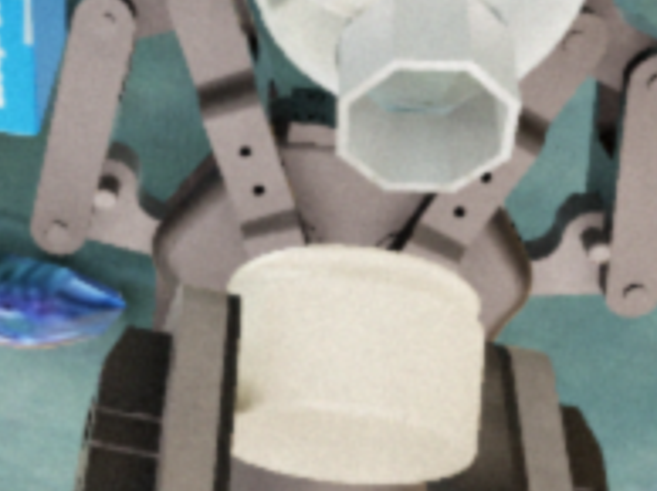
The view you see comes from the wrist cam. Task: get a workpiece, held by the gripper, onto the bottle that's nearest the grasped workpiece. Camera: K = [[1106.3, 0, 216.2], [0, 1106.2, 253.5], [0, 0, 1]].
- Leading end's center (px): (351, 299)
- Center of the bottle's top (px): (425, 130)
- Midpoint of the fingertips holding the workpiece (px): (340, 402)
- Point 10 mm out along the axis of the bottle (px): (428, 182)
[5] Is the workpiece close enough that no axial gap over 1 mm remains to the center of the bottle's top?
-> No
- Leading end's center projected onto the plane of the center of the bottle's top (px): (354, 133)
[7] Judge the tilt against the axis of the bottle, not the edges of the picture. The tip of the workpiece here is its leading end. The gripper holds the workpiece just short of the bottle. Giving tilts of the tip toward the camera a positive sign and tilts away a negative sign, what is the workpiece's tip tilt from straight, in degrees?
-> +15°
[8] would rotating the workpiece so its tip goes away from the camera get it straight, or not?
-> yes
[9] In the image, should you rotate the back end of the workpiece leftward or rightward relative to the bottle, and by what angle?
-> Rightward, 4°
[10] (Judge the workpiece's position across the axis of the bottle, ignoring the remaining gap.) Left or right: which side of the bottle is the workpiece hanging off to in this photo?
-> left
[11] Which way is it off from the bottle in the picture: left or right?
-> Left
